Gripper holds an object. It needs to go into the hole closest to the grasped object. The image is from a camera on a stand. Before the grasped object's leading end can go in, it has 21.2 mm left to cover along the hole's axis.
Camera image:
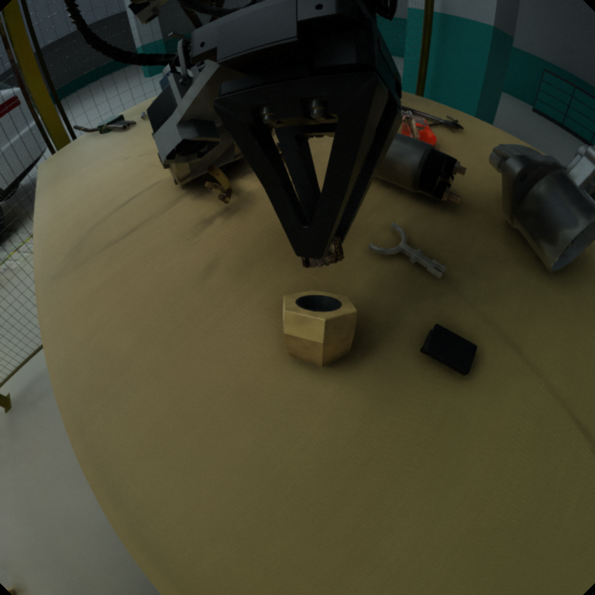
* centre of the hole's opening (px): (318, 302)
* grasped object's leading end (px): (323, 261)
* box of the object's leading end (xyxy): [303, 256, 344, 268]
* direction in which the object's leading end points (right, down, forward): [0.23, 0.93, 0.30]
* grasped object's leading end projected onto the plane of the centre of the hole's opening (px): (320, 301)

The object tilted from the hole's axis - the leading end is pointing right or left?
right
